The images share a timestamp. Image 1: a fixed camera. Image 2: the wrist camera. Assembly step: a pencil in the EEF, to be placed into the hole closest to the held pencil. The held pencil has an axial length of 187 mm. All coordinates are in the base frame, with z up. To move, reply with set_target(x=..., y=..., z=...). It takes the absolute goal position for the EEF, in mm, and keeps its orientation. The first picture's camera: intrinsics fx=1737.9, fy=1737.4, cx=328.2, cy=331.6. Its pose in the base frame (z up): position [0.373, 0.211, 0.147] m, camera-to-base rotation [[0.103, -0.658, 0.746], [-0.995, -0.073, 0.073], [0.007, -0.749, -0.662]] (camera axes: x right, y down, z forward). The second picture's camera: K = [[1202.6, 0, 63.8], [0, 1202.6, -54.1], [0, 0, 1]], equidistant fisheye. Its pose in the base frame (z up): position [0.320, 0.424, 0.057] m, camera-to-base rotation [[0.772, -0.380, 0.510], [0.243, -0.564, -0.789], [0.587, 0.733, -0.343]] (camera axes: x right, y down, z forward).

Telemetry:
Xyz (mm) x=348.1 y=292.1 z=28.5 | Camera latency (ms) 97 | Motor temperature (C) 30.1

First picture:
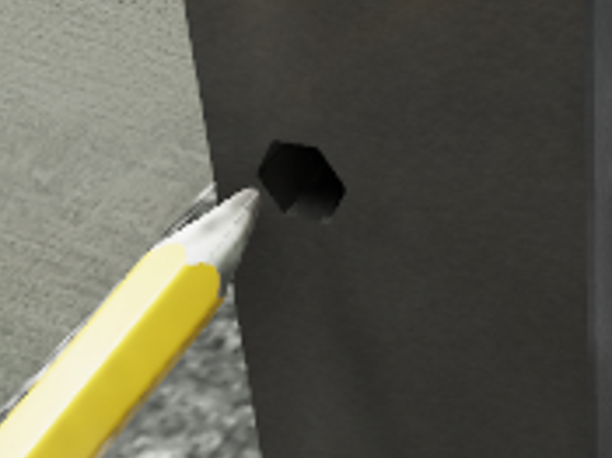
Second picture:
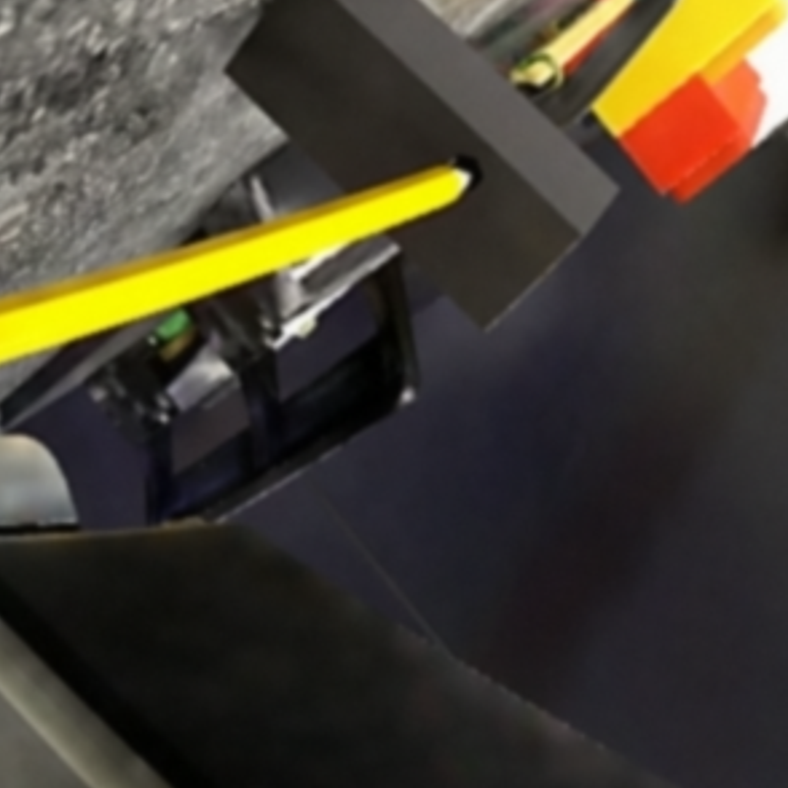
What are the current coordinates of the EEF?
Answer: x=348.1 y=292.1 z=28.5
